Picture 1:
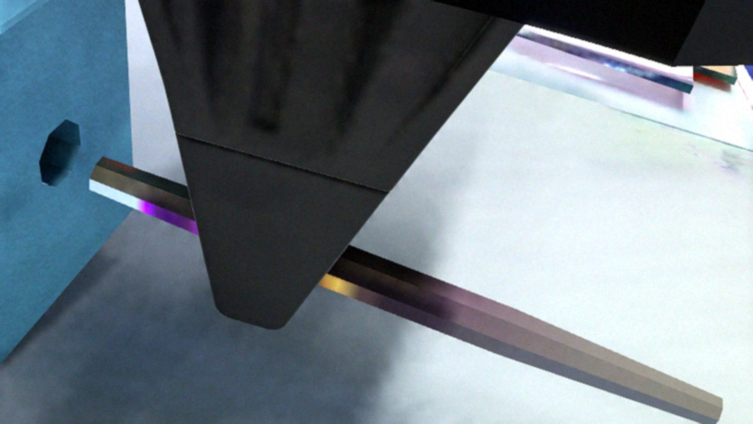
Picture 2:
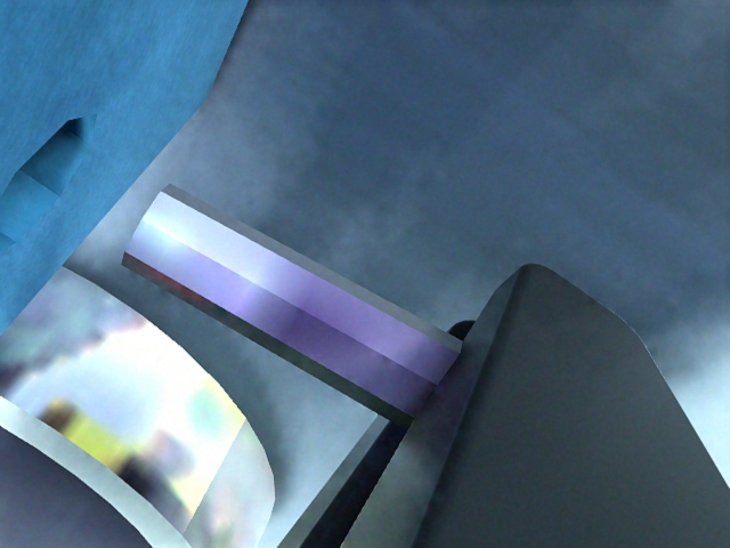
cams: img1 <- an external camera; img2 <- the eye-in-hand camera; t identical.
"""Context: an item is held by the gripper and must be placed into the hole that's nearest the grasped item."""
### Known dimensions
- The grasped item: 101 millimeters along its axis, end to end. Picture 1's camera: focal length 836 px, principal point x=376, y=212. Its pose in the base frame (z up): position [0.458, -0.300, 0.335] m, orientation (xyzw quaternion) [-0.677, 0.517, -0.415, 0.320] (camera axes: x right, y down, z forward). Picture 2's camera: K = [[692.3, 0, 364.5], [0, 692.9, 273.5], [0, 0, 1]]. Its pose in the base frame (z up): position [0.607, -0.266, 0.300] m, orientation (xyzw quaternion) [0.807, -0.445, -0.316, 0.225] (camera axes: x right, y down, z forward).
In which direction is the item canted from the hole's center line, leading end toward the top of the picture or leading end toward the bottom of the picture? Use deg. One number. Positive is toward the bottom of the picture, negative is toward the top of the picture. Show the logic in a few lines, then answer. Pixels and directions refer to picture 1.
Leading end at x=98, y=173
50 mm back along its center line: x=397, y=289
If it were straight, that would be at x=400, y=278
The difference has a component of 11.3 px toward the bottom of the picture
At about 6.64 px/mm, that's 11.3 / 6.64 = 1.7 mm
Its rear end leans asin(1.7 / 50) = 2° that way, so its leading end points toward the top of the picture
Final answer: -2

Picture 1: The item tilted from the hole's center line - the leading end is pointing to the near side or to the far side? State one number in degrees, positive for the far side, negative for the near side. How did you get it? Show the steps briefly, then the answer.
If it were straight, the item would be seen about 64° from end-on
It's seen about 70° from end-on
Its rear end leans 70 - 64 = 6° to the far side, so its leading end points to the near side
Final answer: -6

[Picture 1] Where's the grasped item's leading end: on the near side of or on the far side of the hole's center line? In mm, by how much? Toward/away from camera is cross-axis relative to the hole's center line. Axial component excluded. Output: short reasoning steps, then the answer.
Picture 1: leading end at x=98, y=173, hole at x=60, y=153
Picture 2: leading end at x=145, y=223, hole at x=40, y=186
Let g be the gap along the axis, d the offset away from picture 1's camera, and s the offset downward in picture 1
s ≈ 1.0 mm
In picture 1 it looks 6.2 mm out along the axis: 0.88 g + 0.47 d = 6.2
In picture 2 it looks -1.8 mm across the axis (down is positive): -0.92 d - 0.4 s = -1.8
Solving: g = 6.2 mm, d = 1.5 mm
Final answer: Far side, 1.5 mm

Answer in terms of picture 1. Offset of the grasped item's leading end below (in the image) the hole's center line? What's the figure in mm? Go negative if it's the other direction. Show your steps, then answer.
Leading end at x=98, y=173, hole at x=60, y=153
Gap along the axis ≈ 6.2 mm
Pushed straight in, it lands at x=63, y=161
Its miss has a component of 6.5 px toward the bottom of the picture
Scale that way ≈ 6.42 px/mm
Offset = 6.5 / 6.42 = 1.0 mm
Final answer: 1.0
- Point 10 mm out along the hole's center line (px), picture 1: x=118, y=173
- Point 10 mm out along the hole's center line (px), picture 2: x=178, y=280
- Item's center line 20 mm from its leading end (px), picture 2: x=408, y=370
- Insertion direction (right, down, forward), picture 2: [-0.80, -0.58, -0.18]
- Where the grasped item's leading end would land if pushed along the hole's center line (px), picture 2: x=59, y=164
